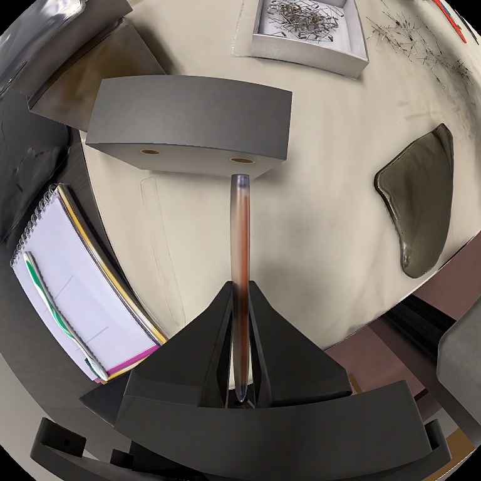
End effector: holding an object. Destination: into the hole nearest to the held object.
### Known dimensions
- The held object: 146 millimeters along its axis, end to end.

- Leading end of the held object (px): (240, 175)
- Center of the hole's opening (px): (242, 160)
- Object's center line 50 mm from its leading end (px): (240, 271)
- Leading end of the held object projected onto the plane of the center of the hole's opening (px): (242, 161)

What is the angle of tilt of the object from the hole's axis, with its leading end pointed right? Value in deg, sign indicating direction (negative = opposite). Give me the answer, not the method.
-7

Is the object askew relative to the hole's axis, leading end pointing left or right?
Left

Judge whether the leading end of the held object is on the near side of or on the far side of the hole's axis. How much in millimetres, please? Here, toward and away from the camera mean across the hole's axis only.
Unclear from this view: somewhere between 2 mm to the near side and 9 mm to the far side. I'd look again from closer, or from another side.

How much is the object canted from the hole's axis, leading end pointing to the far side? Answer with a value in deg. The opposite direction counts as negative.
4

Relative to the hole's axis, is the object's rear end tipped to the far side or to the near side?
Near side
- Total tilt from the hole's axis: 8°
